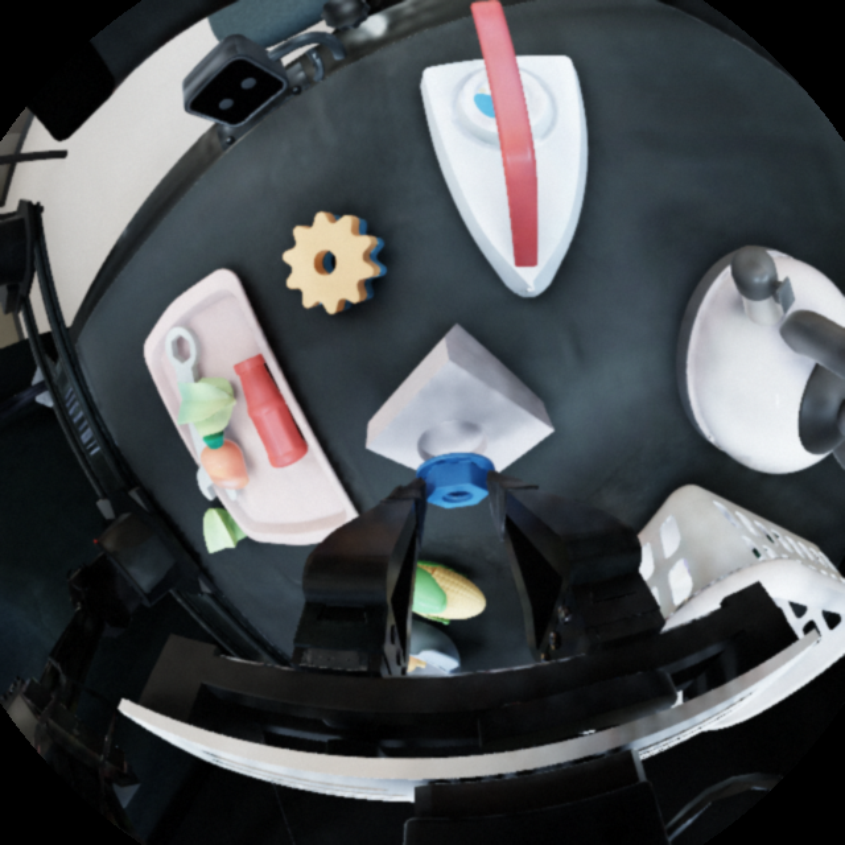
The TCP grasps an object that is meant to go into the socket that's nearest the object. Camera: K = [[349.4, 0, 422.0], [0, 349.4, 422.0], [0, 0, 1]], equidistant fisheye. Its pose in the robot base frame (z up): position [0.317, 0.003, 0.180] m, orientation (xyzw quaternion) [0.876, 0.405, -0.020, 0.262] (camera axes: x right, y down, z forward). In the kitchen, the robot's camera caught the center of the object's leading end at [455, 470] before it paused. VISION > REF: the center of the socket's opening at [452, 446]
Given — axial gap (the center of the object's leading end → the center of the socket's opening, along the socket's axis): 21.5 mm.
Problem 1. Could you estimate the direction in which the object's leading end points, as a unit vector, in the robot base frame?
[-0.52, 0.15, -0.84]
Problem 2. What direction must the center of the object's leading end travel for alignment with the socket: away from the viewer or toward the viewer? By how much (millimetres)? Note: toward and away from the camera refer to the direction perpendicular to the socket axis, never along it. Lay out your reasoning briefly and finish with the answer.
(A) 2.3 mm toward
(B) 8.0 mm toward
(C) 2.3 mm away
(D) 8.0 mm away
Leading end at [455, 470], socket at [452, 446]
Gap along the axis ≈ 21.5 mm
Pushed straight in, it lands at [450, 435]
Its miss has a component of 11.1 px toward the viewer
Scale that way ≈ 1.39 px/mm
Offset = 11.1 / 1.39 = 8.0 mm
Final answer: D
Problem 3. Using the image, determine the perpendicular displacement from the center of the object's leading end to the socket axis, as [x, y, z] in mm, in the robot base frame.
[6.0, -4.5, -2.7]
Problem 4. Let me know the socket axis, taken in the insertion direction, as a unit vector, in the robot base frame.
[-0.40, 0.00, -0.91]
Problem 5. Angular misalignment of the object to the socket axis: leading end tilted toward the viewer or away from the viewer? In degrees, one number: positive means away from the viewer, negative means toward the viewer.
-12
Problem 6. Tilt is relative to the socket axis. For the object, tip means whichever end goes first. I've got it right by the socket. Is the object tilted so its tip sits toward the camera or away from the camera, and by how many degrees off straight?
Tip toward the camera, 12°
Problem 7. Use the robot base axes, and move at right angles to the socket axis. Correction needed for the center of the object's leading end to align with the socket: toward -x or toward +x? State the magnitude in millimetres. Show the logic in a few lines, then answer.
Move to the right ≈ 0.3 mm, along [0.55, 0.80, -0.24]
Move away from the viewer ≈ 8.0 mm, along [0.73, -0.60, -0.32]
x: 0.3 × 0.55 + 8.0 × 0.73 = 6.0 mm
Final answer: 6.0 mm +x
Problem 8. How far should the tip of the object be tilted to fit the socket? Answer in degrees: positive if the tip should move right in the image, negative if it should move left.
-2°
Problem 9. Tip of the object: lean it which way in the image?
Left
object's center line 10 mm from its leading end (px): [457, 491]
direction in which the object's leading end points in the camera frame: [-0.04, -0.83, 0.56]
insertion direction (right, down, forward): [-0.05, -0.70, 0.72]
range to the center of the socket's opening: 17.3 cm
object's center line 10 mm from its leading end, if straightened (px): [457, 489]
